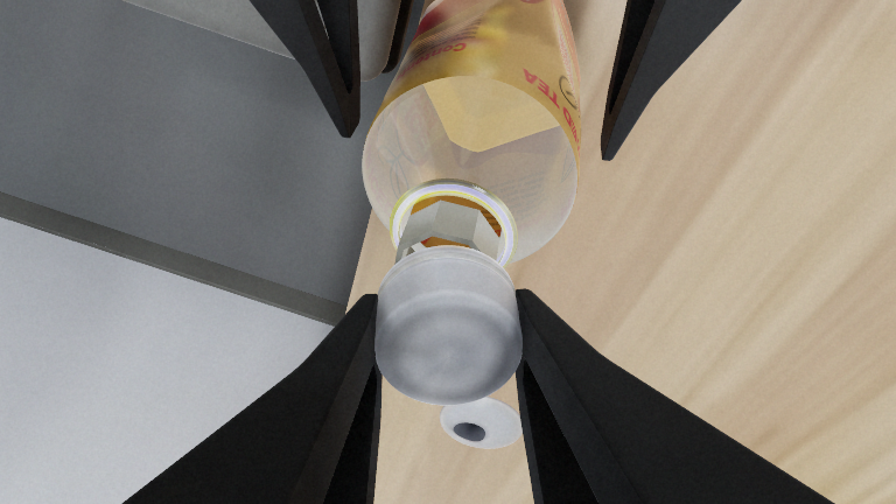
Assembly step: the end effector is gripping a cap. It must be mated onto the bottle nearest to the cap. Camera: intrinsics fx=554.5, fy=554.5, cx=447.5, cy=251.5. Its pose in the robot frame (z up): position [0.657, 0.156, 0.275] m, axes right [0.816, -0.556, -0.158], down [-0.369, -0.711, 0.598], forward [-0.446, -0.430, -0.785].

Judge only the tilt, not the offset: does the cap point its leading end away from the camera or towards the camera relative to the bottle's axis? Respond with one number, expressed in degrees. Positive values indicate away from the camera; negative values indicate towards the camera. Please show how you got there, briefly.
Leading end at (446, 304)
10 mm back along its center line: (448, 335)
If it were straight, that would be at (438, 338)
The difference has a component of 4.6 px towards the camera
At about 3.47 px/mm, that's 4.6 / 3.47 = 1.3 mm
Its back end leans asin(1.3 / 10) = 7° that way, so its leading end points away from the camera
=> 7
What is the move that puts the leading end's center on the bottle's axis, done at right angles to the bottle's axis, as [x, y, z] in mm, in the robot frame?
[-1.8, 1.8, 0.0]
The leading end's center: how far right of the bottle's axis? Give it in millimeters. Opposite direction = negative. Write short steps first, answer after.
Leading end at (446, 304), bottle at (442, 273)
Gap along the axis ≈ 9.5 mm
Pushed straight on, it lands at (453, 276)
Its miss has a component of 11.3 px right
Scale that way ≈ 4.4 px/mm
Offset = 11.3 / 4.4 = 2.6 mm
=> 2.6
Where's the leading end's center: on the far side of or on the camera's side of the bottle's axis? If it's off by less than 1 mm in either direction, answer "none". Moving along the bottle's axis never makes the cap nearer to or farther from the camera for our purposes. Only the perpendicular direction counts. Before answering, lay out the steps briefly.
Leading end at (446, 304), bottle at (442, 273)
Gap along the axis ≈ 9.5 mm
Pushed straight on, it lands at (453, 276)
Its miss has a component of 0.1 px away from the camera
Scale that way ≈ 3.34 px/mm
Offset = 0.1 / 3.34 = 0.0 mm
=> none
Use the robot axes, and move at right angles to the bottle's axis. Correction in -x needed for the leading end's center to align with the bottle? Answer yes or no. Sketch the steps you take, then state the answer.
Move right ≈ -2.6 mm, along [0.71, -0.71, 0.00]
Move away from the camera ≈ 0.0 mm, along [-0.71, -0.71, 0.00]
x: -2.6 × 0.71 + 0.0 × -0.71 = -1.8 mm
=> Yes
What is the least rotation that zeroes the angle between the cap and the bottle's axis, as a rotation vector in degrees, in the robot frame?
[-1, -12, 0]
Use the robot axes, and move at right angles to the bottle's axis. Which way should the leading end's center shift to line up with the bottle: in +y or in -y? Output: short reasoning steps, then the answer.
Move right ≈ -2.6 mm, along [0.71, -0.71, 0.00]
Move away from the camera ≈ 0.0 mm, along [-0.71, -0.71, 0.00]
y: -2.6 × -0.71 + 0.0 × -0.71 = 1.8 mm
=> +y
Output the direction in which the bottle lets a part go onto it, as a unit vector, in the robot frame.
[0.00, 0.00, -1.00]
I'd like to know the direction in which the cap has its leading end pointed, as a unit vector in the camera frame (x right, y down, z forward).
[-0.03, -0.53, 0.85]
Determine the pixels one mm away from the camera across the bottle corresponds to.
3.3
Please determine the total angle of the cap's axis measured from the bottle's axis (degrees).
12 degrees
